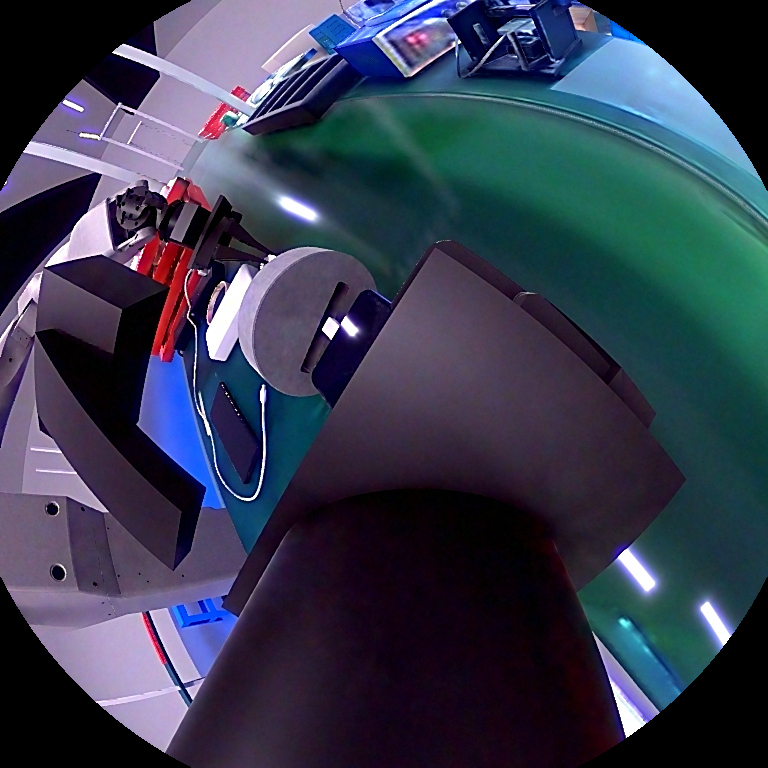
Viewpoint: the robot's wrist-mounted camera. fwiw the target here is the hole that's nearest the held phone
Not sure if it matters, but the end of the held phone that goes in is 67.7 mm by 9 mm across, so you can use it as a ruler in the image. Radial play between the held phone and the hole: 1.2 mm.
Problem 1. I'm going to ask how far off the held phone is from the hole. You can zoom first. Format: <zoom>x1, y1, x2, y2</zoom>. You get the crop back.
<zoom>270, 240, 430, 400</zoom>
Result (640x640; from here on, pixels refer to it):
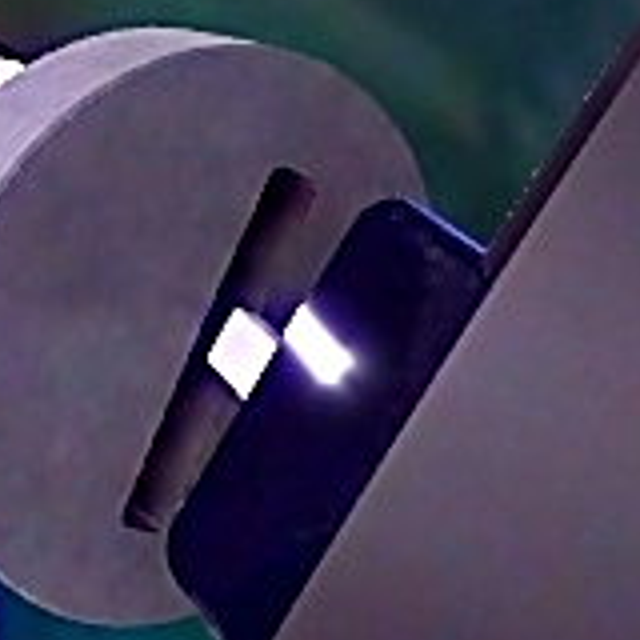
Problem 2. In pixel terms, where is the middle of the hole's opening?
(216, 353)
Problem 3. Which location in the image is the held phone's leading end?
(231, 336)
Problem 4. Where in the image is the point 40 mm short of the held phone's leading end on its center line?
(349, 454)
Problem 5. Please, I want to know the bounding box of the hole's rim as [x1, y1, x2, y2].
[117, 161, 320, 535]
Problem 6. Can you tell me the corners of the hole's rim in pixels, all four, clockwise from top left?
(276, 161), (320, 185), (165, 535), (117, 526)
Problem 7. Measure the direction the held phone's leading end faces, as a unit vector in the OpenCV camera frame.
[-0.58, -0.59, 0.57]
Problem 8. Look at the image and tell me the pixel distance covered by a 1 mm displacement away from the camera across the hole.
4.2
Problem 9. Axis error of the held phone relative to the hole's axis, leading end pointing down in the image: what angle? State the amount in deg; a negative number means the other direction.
-10.9
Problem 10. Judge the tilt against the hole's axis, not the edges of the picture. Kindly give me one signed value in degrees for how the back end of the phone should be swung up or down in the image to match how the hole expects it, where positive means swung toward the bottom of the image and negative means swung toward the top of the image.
-10.9°
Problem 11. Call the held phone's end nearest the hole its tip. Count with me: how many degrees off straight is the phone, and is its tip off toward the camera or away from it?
2.6 degrees, away from the camera.
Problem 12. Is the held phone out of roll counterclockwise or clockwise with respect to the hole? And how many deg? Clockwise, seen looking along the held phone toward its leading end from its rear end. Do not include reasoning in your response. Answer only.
clockwise, 0.1 deg
